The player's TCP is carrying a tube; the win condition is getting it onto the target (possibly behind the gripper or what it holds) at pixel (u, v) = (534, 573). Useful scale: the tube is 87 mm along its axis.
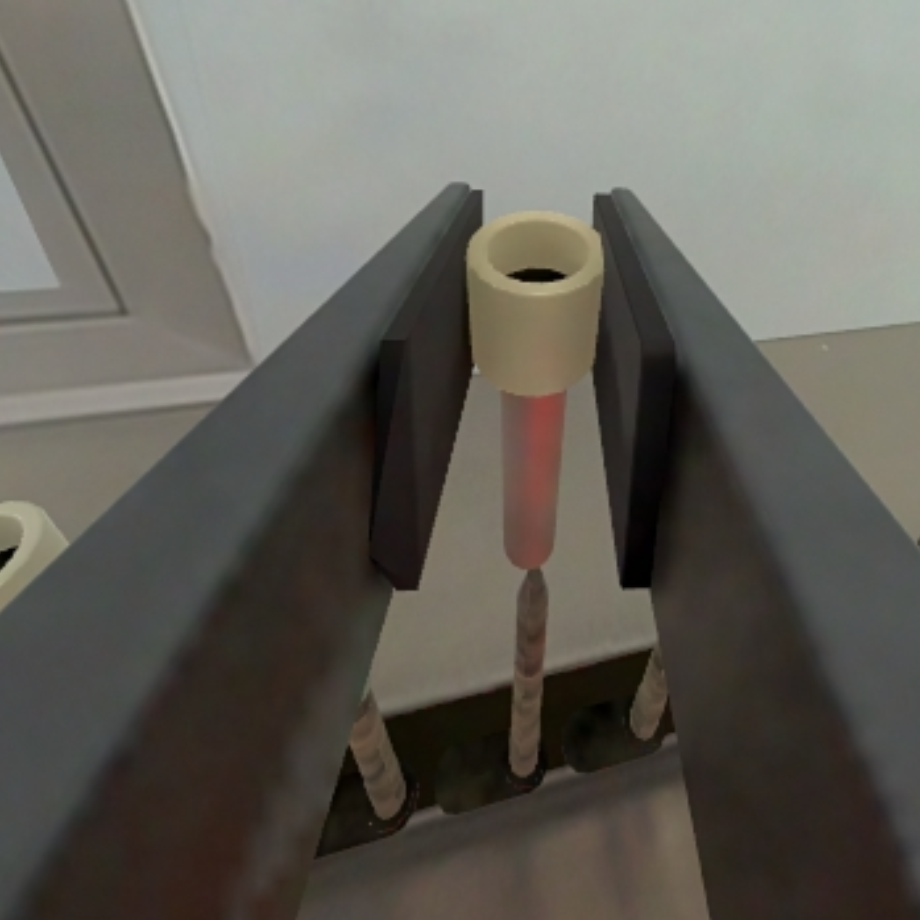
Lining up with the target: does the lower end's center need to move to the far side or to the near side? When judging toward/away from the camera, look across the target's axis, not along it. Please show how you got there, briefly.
Lower end at x=529, y=540, target at x=534, y=573
Gap along the axis ≈ 22.3 mm
Pushed straight on, it lands at x=527, y=587
Its miss has a component of 13.3 px to the near side
Scale that way ≈ 4.43 px/mm
Offset = 13.3 / 4.43 = 3.0 mm
Answer: Far side
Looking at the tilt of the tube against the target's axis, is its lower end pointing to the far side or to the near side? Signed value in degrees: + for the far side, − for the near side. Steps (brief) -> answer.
If it were straight, the tube would be seen about 26° from end-on
It's seen about 25° from end-on
Its back end leans 26 - 25 = 1° to the near side, so its lower end points to the far side
Answer: 1
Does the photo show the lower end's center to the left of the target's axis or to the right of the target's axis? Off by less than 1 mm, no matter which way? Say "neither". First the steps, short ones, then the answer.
Lower end at x=529, y=540, target at x=534, y=573
Gap along the axis ≈ 22.3 mm
Pushed straight on, it lands at x=527, y=587
Its miss has a component of 6.6 px left
Scale that way ≈ 3.82 px/mm
Offset = 6.6 / 3.82 = 1.7 mm
Answer: Left
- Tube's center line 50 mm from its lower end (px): x=533, y=404
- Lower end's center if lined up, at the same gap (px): x=537, y=527
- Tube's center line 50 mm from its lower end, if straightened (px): x=535, y=398
